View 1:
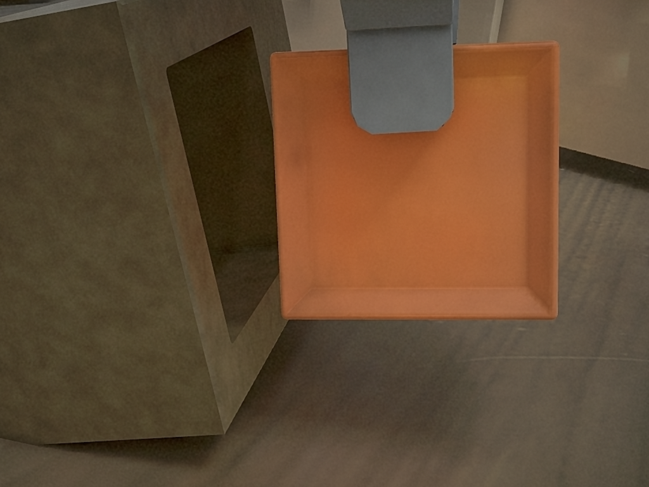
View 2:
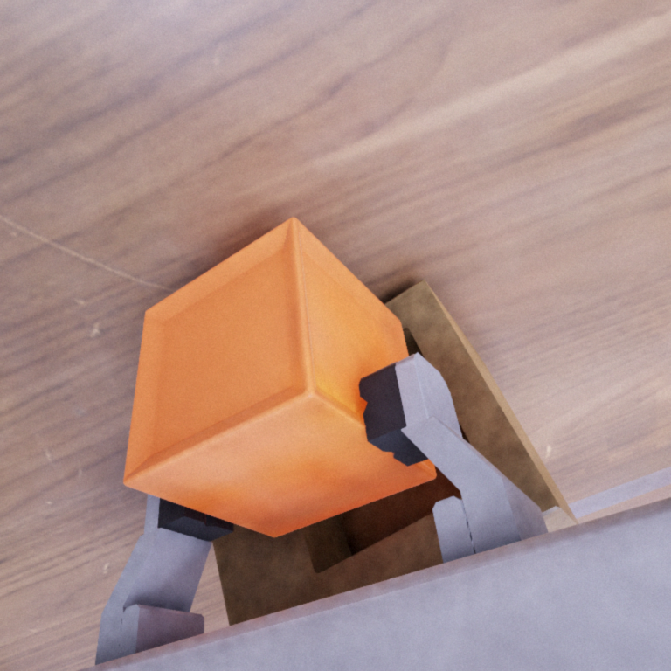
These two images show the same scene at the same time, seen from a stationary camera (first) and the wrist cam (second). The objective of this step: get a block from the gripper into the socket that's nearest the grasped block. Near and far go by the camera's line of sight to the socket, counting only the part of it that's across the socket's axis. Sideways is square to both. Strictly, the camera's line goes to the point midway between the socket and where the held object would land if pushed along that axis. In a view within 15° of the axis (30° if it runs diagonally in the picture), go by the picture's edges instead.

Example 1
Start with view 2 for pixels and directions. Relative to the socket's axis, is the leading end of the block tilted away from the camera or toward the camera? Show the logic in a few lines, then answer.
If it were straight, the block would be seen about 33° from end-on
It's seen about 41° from end-on
Its tail end leans 41 - 33 = 8° away from the camera, so its leading end points toward the camera
Answer: toward
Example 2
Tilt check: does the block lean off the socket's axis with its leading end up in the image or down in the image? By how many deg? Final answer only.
down, 1 degree
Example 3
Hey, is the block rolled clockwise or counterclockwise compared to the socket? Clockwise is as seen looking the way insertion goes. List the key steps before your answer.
Across its leading end, its midline runs from (270, 456) to (418, 391)
Matched to the socket, that would run from (272, 470) to (413, 378)
So it's rolled about 10° clockwise
Answer: clockwise
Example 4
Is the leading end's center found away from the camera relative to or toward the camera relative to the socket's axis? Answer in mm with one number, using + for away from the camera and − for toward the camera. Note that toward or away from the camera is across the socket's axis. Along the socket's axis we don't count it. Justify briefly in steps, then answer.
View 2: leading end at (340, 426), socket at (364, 443)
View 1: leading end at (298, 175), socket at (242, 172)
Let g be the gap along the axis, d the offset away from view 2's camera, and s the offset downward in view 2
s ≈ -0.7 mm
In view 2 it looks 8.7 mm out along the axis: 0.51 g + 0.86 d = 8.7
In view 1 it looks 12.2 mm out along the axis: 0.94 g + 0.24 d + 0.22 s = 12.2
Solving: g = 12.4 mm, d = 2.7 mm
Answer: +2.7
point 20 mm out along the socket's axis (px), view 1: (328, 160)
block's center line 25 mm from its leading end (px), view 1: (410, 173)
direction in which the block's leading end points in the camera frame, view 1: [-0.99, 0.01, 0.15]
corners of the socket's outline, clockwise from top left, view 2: (267, 413), (407, 326), (490, 481), (315, 575)
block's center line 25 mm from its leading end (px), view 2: (288, 392)
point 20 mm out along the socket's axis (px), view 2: (333, 424)
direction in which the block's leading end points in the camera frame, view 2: [0.56, 0.46, 0.68]
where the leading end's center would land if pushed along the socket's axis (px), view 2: (358, 437)
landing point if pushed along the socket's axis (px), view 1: (246, 182)
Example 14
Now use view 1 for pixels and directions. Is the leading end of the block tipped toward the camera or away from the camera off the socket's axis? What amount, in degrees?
toward, 5 degrees
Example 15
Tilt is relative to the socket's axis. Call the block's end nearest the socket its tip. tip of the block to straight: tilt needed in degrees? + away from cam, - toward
+5°
